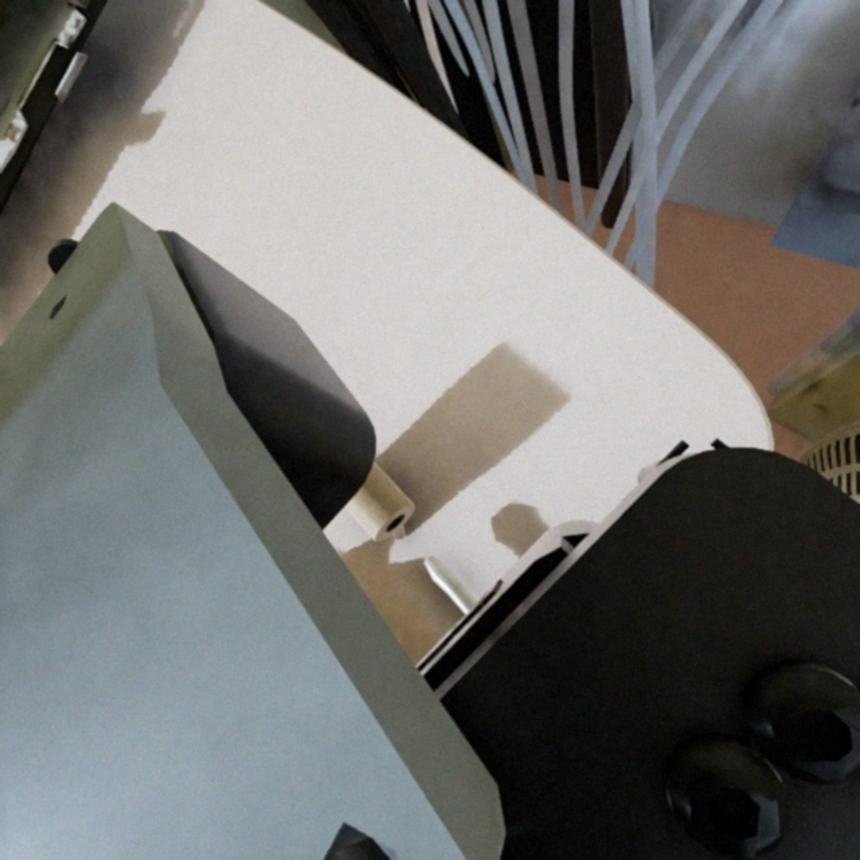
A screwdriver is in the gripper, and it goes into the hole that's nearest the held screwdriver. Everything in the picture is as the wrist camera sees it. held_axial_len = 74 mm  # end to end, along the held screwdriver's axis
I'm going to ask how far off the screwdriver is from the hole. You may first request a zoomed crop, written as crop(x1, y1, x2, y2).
crop(350, 500, 510, 660)
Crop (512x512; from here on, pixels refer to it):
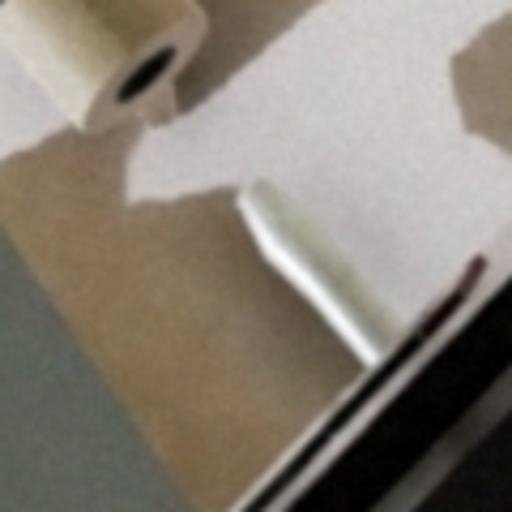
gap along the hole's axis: 11.6 mm
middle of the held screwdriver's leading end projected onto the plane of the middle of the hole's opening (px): (162, 91)
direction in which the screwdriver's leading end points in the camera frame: [-0.66, -0.65, 0.36]
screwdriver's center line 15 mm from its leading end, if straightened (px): (372, 326)
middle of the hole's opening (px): (146, 74)

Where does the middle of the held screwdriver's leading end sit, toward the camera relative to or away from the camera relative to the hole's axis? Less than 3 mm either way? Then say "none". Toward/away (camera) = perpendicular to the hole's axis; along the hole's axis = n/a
away

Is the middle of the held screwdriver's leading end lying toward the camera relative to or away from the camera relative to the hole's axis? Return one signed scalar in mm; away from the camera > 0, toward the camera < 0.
7.2
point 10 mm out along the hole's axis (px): (225, 163)
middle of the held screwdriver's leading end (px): (250, 190)
